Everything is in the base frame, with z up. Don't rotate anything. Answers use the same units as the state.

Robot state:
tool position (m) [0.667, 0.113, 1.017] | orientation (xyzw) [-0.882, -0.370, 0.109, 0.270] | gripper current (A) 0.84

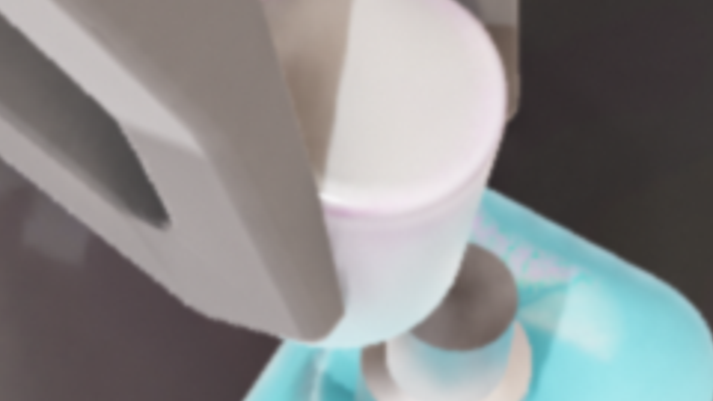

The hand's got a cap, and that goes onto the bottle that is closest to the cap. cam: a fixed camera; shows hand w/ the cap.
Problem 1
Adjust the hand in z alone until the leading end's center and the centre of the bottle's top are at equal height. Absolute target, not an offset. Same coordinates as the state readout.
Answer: [0.667, 0.113, 1.008]
